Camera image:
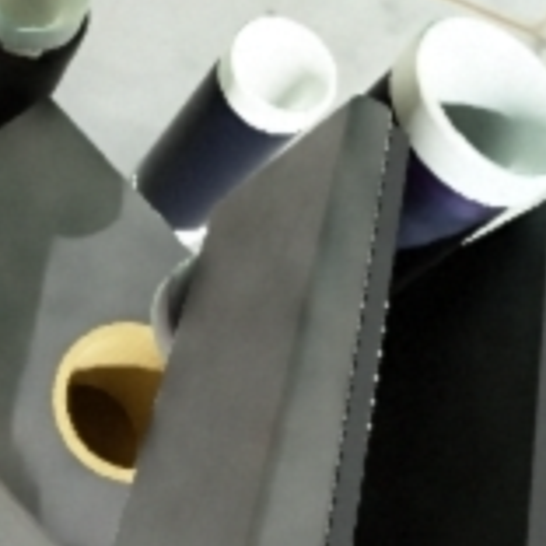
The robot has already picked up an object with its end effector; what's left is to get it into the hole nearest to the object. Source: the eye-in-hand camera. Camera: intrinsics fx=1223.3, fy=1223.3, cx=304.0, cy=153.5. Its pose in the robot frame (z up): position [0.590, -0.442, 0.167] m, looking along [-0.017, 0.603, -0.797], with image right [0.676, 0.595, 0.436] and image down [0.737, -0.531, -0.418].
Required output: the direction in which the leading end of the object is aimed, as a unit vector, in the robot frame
[0.01, -0.15, -0.99]
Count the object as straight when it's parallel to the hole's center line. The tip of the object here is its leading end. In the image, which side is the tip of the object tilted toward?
Left
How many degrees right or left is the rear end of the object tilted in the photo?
5.5° right.
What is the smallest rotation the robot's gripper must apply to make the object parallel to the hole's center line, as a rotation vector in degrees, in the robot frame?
[9, 0, 0]
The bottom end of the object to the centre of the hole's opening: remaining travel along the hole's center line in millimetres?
29.9 mm
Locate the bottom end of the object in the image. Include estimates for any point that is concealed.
x=218, y=333
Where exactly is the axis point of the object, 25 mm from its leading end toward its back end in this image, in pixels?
x=321, y=246
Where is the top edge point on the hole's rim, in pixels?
x=137, y=334
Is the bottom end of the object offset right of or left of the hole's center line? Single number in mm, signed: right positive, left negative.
1.3
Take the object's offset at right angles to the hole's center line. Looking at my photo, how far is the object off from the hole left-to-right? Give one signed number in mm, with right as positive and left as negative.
+1.3 mm
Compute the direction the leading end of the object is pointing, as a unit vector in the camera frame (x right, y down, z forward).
[-0.52, 0.50, 0.70]
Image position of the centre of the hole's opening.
x=132, y=400
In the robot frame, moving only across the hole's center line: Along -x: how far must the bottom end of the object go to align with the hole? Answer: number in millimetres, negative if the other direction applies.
0.2
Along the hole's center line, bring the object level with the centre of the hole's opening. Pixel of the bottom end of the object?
x=141, y=394
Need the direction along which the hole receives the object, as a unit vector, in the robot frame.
[0.00, 0.00, -1.00]
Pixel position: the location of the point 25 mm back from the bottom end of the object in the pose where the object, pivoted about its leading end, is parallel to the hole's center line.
x=303, y=265
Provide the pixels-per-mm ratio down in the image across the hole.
6.7
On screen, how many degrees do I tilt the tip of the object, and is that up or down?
6.7°, up
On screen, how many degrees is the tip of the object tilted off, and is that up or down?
6.7°, down
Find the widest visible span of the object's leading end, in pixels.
152
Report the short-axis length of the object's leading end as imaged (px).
121
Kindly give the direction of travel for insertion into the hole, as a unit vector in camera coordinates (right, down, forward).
[-0.44, 0.42, 0.80]
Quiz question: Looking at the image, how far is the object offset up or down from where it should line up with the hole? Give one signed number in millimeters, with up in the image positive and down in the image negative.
+1.1 mm
